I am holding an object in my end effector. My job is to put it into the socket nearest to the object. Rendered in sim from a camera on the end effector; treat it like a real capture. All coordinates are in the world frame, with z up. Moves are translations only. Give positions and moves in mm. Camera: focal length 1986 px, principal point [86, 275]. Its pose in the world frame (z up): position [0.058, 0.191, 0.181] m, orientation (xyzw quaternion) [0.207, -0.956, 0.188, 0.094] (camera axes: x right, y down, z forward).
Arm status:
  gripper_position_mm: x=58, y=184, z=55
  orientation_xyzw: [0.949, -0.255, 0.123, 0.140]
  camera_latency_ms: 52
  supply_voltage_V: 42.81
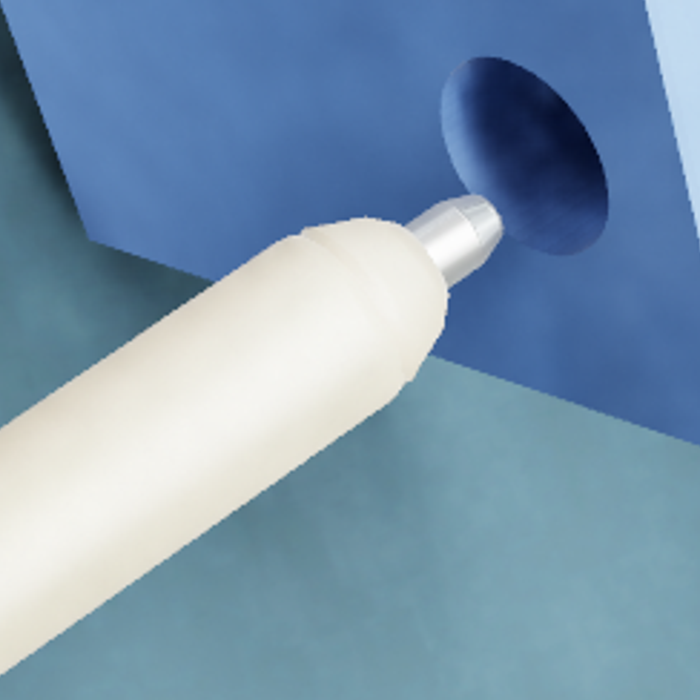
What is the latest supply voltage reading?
42.81 V
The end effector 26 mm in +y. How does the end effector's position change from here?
x=0, y=26, z=0
